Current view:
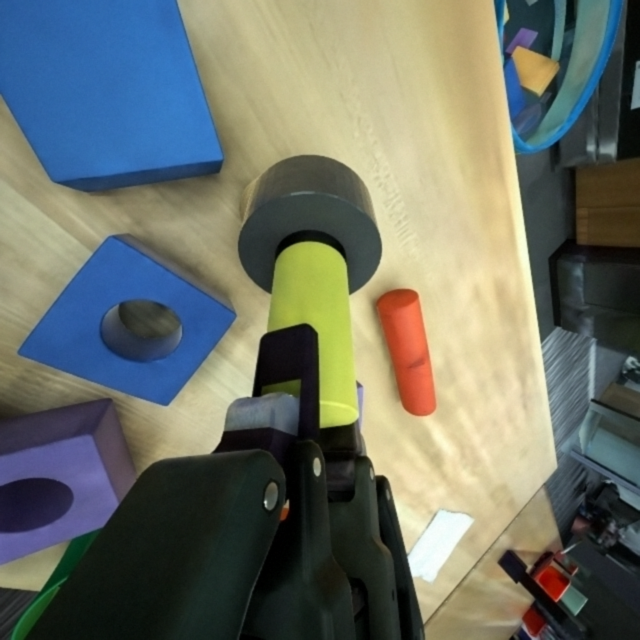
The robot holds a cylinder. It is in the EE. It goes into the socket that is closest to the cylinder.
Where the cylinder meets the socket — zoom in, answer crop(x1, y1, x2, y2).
crop(250, 190, 410, 350)
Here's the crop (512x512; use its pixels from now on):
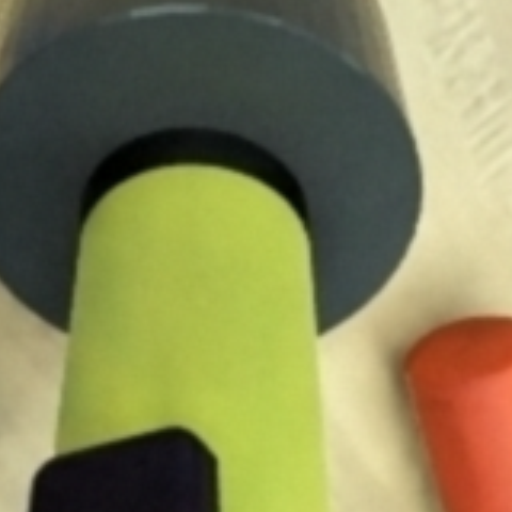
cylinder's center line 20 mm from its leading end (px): (194, 351)
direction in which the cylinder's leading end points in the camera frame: [-0.01, -0.83, 0.55]
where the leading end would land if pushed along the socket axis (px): (195, 228)
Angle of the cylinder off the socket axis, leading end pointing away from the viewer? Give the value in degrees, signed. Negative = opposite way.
-1
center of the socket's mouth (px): (194, 228)
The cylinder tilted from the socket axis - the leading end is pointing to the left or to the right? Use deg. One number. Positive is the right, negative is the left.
0
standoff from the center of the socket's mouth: 6.7 mm
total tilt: 1°
